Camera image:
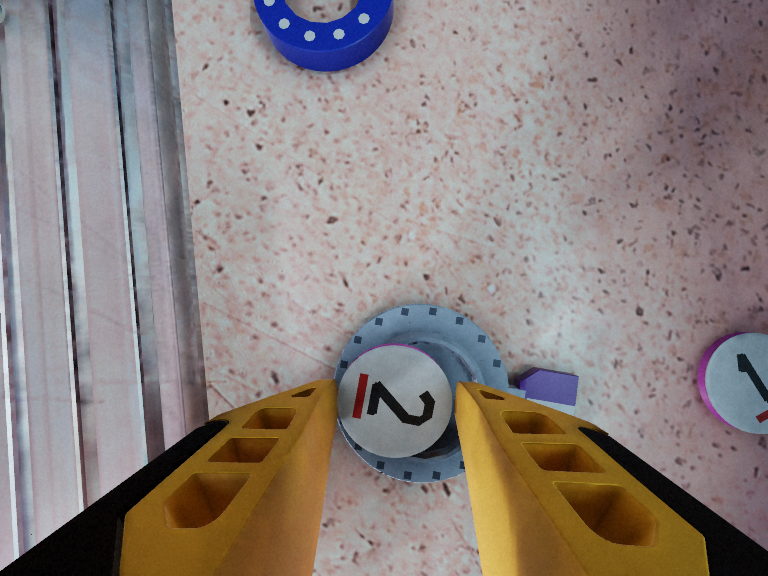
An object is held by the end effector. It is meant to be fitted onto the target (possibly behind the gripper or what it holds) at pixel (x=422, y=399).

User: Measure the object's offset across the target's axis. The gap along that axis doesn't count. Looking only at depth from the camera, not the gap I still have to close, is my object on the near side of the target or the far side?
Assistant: It's on the near side.
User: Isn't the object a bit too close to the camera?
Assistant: Yes
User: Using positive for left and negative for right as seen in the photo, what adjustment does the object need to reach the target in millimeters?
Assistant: -10.2 mm
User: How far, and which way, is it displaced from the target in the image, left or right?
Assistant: 10.2 mm left
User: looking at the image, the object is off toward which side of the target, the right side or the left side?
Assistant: the left side
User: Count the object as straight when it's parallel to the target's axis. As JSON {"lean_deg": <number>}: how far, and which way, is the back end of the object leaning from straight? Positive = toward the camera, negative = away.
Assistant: {"lean_deg": -6}
